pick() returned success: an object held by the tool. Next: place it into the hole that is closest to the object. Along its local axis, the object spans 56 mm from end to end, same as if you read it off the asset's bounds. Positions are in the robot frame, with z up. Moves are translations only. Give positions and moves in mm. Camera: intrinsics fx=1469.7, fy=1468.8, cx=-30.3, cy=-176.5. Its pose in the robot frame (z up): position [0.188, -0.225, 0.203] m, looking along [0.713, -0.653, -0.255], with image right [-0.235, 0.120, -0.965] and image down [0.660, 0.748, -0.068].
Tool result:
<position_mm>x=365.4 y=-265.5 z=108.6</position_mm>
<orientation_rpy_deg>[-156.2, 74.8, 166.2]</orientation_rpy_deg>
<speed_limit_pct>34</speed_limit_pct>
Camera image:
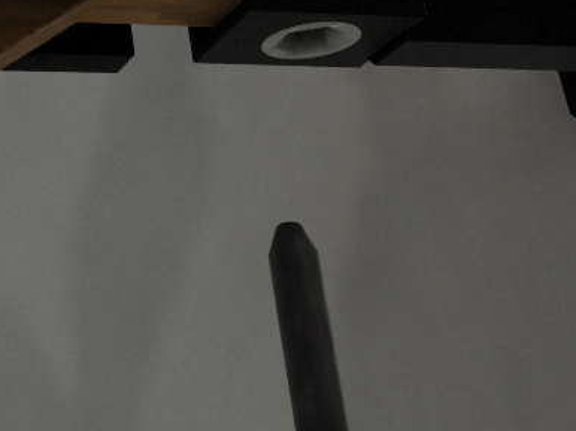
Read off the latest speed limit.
34%
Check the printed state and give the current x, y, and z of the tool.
x=365.4 y=-265.5 z=108.6
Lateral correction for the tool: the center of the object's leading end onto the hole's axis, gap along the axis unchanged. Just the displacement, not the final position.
x=0.5 y=-0.1 z=-8.9
